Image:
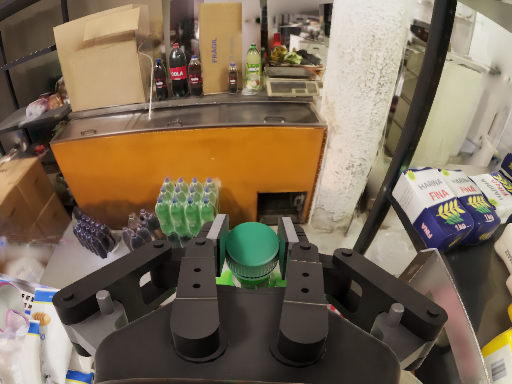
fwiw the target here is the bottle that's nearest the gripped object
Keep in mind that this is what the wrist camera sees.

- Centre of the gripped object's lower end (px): [251, 257]
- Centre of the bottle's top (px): [252, 269]
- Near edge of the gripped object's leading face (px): [251, 280]
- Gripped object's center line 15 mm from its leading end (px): [252, 243]
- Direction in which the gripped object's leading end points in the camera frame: [-0.03, 0.71, 0.70]
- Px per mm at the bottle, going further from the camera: 1.3
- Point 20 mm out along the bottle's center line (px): [252, 250]
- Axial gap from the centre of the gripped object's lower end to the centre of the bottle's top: 13 mm
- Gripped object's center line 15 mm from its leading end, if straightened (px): [252, 241]
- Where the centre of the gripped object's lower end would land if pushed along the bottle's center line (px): [251, 268]
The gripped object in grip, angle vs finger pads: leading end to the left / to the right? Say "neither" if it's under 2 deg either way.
neither
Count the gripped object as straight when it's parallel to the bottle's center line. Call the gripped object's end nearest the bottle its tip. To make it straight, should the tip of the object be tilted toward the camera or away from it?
The tip should be tilted 4° toward the camera.
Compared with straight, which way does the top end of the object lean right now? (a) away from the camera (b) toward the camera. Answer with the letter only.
b
